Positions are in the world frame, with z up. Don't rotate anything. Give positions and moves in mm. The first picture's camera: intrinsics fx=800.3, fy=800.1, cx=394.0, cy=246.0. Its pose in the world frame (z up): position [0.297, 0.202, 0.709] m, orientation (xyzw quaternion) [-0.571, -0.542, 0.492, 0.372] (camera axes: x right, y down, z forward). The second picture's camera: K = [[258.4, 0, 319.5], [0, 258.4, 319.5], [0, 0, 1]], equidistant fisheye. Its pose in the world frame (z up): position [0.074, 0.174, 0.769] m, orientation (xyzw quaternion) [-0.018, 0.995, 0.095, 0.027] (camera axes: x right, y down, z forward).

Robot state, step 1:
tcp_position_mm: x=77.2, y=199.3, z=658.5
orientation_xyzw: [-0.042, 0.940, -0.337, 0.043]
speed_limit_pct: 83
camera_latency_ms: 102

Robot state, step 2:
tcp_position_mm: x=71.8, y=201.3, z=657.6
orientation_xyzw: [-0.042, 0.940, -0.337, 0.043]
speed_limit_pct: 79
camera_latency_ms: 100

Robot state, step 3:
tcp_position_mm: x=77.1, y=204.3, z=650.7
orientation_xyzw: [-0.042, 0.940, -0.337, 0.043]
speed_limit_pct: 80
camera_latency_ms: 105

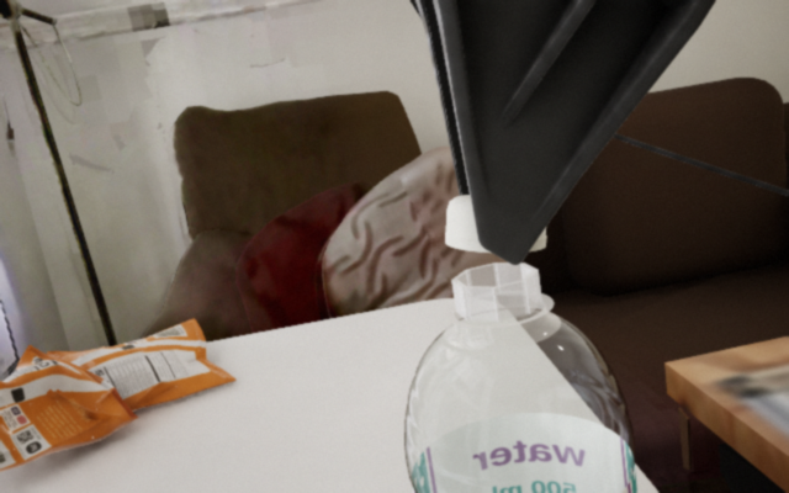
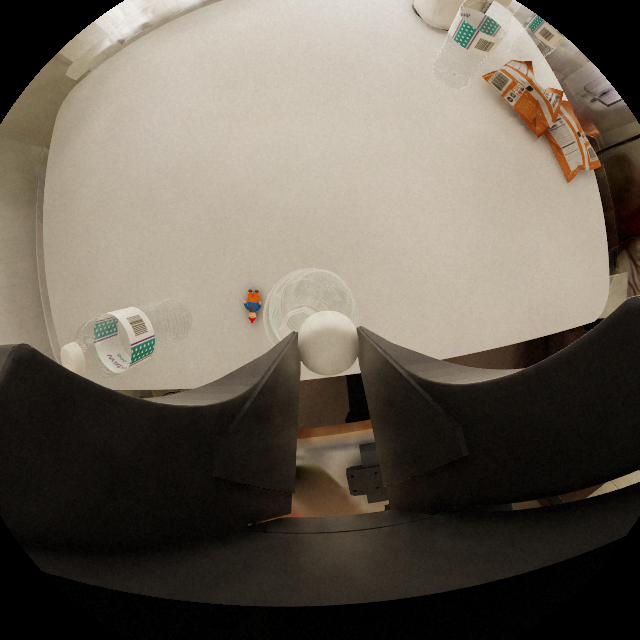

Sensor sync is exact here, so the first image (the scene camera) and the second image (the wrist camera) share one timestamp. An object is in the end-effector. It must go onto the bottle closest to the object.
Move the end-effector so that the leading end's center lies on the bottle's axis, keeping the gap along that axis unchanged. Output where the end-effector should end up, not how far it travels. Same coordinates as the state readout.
x=90.3, y=202.7, z=650.7
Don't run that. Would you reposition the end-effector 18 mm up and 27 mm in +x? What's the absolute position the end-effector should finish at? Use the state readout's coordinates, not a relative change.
x=104.1, y=204.3, z=668.7
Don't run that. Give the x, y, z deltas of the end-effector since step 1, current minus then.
x=-0.1, y=5.0, z=-7.8
